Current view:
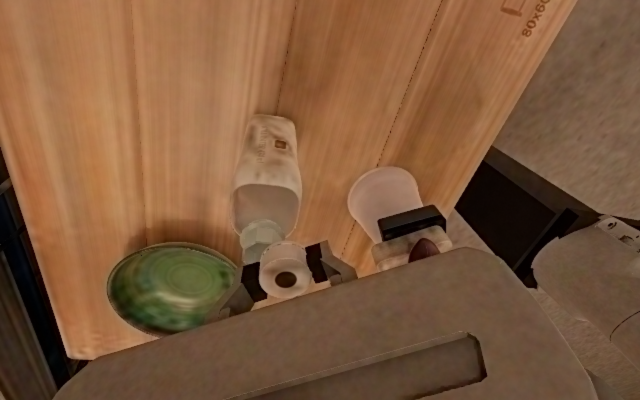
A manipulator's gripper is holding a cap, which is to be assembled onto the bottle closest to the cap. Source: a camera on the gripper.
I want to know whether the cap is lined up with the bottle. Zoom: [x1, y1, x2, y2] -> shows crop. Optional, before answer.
[210, 180, 360, 330]
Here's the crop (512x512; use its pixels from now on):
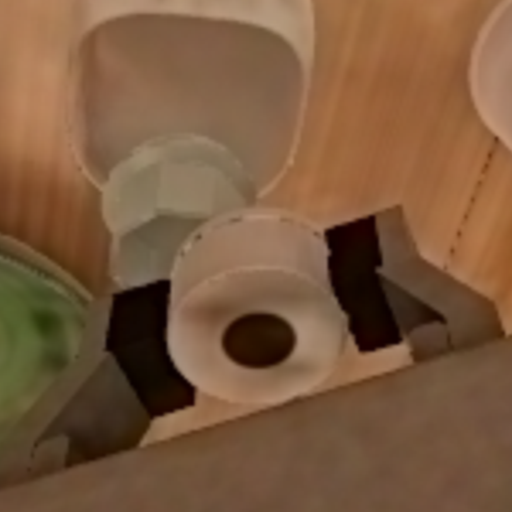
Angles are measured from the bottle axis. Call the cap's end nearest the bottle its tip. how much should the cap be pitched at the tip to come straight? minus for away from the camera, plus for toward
+4°
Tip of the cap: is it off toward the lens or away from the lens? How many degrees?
Away from the lens, 4°
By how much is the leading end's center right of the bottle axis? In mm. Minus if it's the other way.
15
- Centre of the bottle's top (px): (176, 259)
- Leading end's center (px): (258, 274)
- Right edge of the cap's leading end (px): (343, 274)
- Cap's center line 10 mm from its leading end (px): (259, 311)
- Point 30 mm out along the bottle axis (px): (166, 389)
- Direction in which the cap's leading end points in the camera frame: [-0.11, -0.48, 0.87]
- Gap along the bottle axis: 4 mm
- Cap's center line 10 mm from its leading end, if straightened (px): (259, 314)
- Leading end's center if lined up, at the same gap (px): (174, 276)
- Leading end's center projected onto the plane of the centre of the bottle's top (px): (258, 257)
